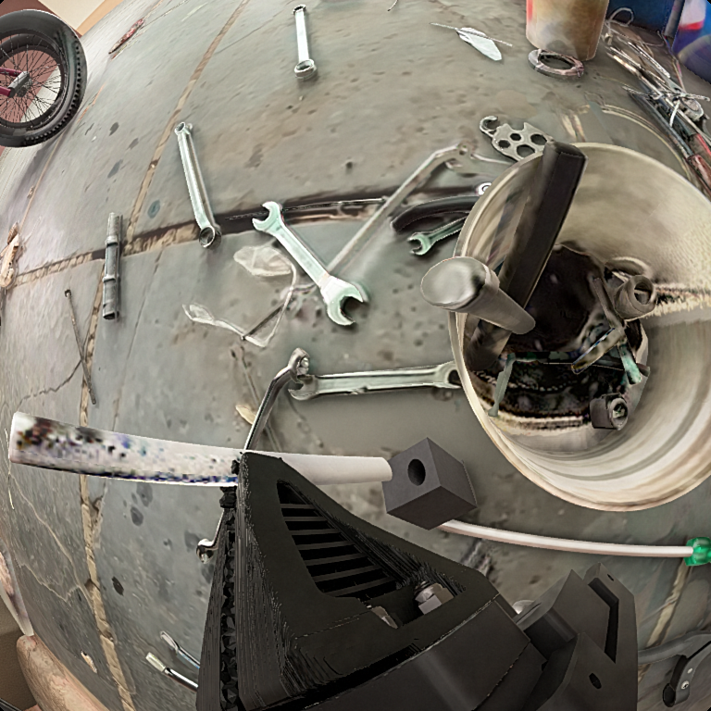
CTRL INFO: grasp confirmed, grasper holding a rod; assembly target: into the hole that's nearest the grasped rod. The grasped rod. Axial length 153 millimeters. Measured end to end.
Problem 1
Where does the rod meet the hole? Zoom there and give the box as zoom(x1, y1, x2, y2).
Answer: zoom(310, 390, 450, 530)
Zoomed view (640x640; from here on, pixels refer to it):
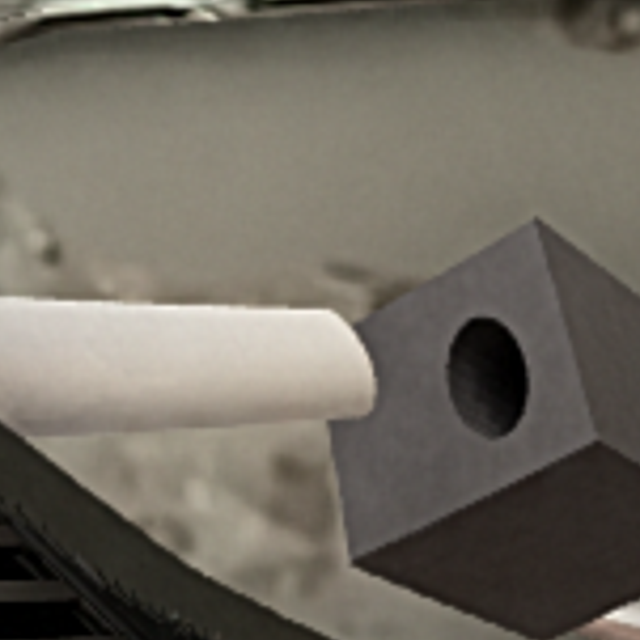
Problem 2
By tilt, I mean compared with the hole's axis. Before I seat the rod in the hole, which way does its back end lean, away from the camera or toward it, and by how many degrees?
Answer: Toward the camera, by 17 degrees.
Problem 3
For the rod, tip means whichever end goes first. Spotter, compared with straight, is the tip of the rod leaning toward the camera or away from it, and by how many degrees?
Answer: Away from the camera, 17°
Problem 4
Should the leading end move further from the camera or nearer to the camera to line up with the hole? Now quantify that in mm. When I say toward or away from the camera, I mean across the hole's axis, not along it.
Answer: Nearer, 1.0 mm
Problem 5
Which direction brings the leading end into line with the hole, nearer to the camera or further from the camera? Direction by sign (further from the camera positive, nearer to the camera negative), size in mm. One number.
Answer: -1.0
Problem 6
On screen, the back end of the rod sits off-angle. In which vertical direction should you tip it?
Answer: Up
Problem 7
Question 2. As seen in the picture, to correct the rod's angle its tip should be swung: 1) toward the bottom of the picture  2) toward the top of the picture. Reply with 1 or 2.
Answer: 1
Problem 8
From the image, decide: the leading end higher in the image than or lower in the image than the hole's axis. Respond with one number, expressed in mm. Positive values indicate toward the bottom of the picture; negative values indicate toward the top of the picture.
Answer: 6.9
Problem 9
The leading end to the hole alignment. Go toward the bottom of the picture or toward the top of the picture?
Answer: Up
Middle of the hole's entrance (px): (486, 376)
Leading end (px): (345, 362)
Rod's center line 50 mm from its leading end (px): (24, 366)
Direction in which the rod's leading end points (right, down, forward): [0.60, 0.25, 0.76]
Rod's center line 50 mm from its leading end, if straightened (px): (6, 157)
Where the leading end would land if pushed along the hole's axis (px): (450, 422)
